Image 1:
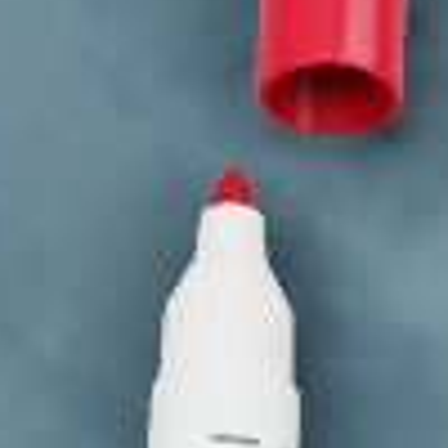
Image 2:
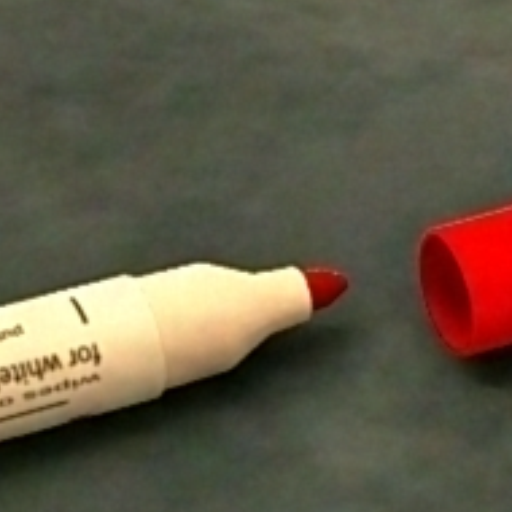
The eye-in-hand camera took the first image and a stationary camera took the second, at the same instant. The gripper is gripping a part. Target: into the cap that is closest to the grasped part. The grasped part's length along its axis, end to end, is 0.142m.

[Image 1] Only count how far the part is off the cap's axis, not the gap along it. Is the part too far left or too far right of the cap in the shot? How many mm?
Left, 9.6 mm
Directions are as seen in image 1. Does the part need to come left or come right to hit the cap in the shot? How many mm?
Right, 9.6 mm
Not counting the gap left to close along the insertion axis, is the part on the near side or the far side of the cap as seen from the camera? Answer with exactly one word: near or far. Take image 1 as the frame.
far
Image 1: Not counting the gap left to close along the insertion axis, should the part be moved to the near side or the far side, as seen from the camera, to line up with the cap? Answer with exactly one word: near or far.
near
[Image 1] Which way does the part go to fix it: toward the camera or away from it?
Toward the camera, 1.9 mm.
